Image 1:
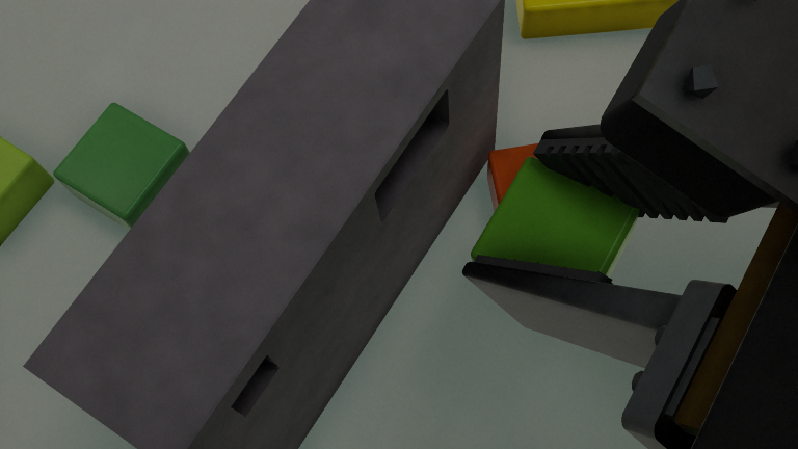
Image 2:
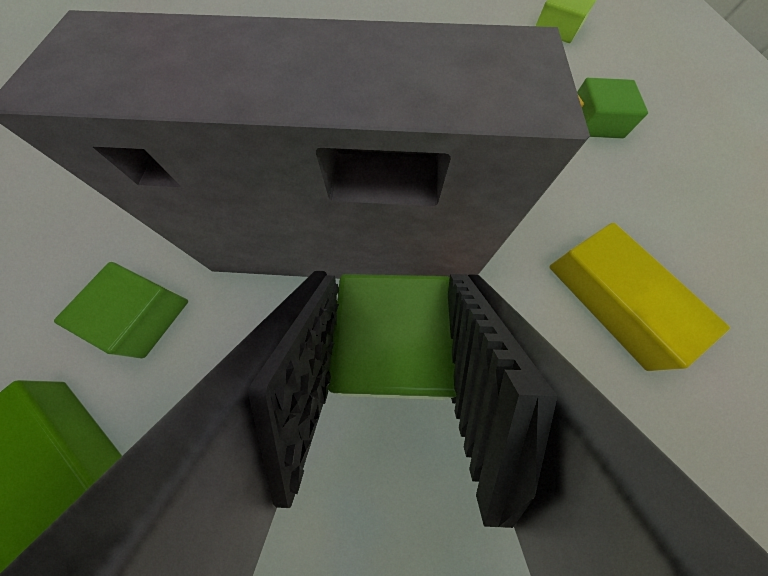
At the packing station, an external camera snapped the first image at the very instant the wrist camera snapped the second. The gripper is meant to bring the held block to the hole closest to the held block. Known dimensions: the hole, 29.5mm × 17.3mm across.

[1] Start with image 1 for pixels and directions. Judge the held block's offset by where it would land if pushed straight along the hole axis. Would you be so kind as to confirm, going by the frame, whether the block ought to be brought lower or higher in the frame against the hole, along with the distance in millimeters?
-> Higher, 2.5 mm
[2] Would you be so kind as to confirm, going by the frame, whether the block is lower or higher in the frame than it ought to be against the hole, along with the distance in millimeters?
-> Lower, 2.5 mm
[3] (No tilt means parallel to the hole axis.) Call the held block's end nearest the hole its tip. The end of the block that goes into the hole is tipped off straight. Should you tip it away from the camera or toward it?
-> toward
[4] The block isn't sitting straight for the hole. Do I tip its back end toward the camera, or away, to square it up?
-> Away
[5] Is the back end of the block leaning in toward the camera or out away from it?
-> toward
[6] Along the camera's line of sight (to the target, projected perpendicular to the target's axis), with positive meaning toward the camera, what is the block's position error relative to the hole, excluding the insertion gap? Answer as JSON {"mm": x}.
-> {"mm": -19.7}
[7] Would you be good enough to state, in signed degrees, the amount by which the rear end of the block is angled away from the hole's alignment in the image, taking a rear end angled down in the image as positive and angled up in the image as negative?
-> -3°
